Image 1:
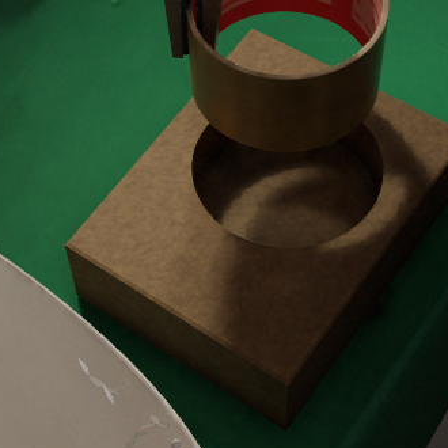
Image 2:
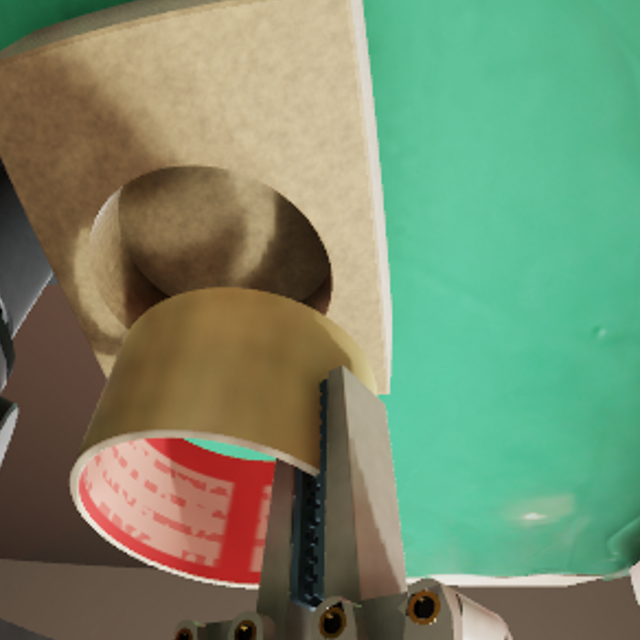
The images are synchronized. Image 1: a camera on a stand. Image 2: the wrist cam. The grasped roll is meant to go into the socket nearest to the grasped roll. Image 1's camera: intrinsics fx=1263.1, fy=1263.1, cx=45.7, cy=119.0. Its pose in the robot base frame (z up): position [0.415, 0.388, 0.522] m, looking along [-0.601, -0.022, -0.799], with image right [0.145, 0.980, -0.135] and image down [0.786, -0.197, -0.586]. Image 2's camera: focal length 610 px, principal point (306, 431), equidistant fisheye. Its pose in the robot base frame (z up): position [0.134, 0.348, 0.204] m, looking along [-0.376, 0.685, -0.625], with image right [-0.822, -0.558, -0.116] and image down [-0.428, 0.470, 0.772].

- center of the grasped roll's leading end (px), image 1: (283, 77)
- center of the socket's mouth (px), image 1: (286, 166)
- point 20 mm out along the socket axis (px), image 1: (287, 140)
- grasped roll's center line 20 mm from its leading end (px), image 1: (284, 47)
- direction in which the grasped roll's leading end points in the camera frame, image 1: [0.13, 0.60, 0.79]
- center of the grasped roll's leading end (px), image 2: (245, 388)
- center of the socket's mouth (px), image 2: (206, 278)
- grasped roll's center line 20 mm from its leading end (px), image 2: (234, 439)
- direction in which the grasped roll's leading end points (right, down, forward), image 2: [0.11, -0.78, 0.61]
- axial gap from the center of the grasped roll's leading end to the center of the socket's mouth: 31.5 mm
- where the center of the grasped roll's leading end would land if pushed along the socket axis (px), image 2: (262, 322)
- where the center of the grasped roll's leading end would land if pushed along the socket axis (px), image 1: (282, 119)
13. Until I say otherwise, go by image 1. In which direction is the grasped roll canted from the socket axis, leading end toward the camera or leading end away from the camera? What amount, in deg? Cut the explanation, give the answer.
toward, 1°
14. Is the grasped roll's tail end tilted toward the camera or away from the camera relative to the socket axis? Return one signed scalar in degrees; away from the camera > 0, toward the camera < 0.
1
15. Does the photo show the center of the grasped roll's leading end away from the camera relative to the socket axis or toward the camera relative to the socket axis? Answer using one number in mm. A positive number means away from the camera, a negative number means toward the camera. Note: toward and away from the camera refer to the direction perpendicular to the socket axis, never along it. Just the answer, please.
25.6
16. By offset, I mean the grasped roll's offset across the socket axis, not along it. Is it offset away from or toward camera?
Away
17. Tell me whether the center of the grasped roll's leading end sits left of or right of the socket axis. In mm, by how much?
left, 2.2 mm
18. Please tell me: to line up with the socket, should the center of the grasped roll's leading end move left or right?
right
